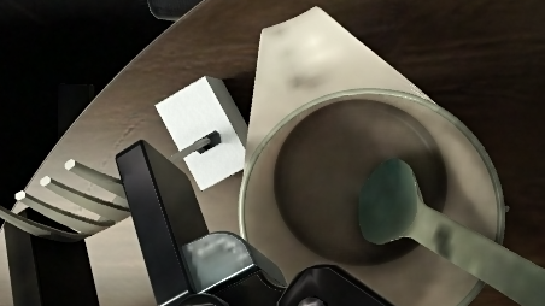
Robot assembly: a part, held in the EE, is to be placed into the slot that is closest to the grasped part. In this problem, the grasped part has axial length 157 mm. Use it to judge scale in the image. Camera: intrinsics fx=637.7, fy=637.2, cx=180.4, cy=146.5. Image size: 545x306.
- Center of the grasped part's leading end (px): (200, 144)
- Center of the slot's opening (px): (207, 142)
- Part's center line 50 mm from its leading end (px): (175, 160)
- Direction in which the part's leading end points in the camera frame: [0.20, -0.11, 0.97]
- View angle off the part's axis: 11.8°
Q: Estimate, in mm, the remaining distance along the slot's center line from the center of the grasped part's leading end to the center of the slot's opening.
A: Unclear when looking along the axis: about 0 to 17 mm. A side view would help.
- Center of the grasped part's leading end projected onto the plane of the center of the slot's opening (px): (201, 144)
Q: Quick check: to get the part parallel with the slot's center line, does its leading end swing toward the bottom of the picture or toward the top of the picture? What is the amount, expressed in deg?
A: Down, 2.9°
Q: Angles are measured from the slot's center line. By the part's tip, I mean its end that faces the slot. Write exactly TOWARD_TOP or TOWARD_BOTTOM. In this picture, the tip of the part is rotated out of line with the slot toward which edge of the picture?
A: TOWARD_TOP
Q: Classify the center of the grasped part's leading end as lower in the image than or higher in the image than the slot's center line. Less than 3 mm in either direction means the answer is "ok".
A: ok
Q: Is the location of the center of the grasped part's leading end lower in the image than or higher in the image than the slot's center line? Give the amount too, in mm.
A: Lower, 0.9 mm
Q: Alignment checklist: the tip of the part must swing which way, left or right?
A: right
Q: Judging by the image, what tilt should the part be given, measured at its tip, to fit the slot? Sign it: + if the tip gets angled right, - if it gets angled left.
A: 2.3°
